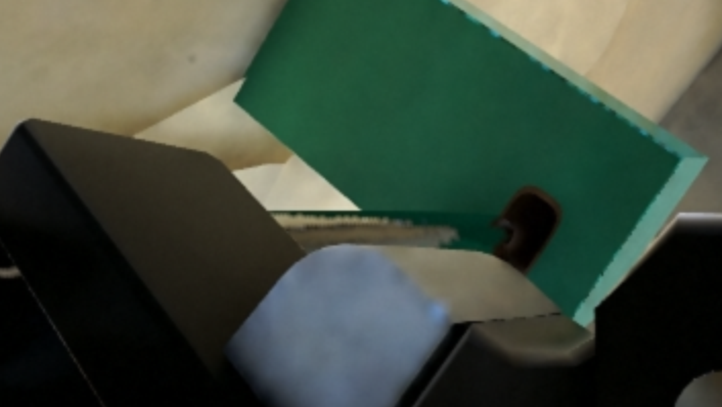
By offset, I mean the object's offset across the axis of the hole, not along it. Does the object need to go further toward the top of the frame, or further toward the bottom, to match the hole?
Further toward the top
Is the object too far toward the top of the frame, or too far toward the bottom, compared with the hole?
Too far toward the bottom
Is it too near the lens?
No
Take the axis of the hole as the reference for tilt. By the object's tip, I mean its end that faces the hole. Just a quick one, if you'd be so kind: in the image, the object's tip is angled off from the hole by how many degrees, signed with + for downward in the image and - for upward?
+5°
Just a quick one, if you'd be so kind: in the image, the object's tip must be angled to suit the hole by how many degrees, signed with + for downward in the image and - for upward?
-5°
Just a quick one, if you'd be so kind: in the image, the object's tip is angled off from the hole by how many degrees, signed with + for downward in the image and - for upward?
+5°
